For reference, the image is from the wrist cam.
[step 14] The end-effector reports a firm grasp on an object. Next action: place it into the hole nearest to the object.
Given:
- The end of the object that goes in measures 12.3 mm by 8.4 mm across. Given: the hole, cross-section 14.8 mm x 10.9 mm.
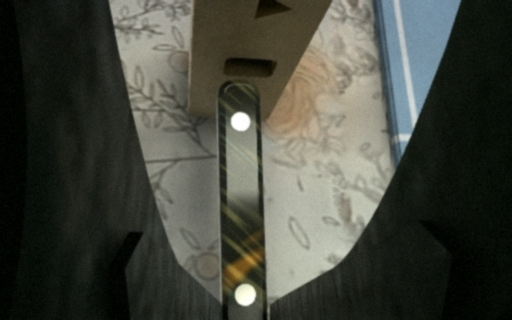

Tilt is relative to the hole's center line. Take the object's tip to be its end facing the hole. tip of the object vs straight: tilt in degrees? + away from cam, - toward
-3.7°
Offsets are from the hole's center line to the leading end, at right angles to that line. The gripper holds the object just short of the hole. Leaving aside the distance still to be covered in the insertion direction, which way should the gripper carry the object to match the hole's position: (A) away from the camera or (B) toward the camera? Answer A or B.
B
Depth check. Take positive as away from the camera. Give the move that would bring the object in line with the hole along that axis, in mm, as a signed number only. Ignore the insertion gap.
-3
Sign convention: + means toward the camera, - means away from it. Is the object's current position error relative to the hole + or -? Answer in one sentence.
The error is -.
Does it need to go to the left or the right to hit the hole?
right
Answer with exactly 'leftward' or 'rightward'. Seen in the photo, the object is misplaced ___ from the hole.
leftward
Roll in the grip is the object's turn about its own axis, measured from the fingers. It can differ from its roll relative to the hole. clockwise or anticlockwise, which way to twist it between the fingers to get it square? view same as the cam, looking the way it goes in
anticlockwise
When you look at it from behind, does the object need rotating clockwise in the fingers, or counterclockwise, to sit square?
counterclockwise
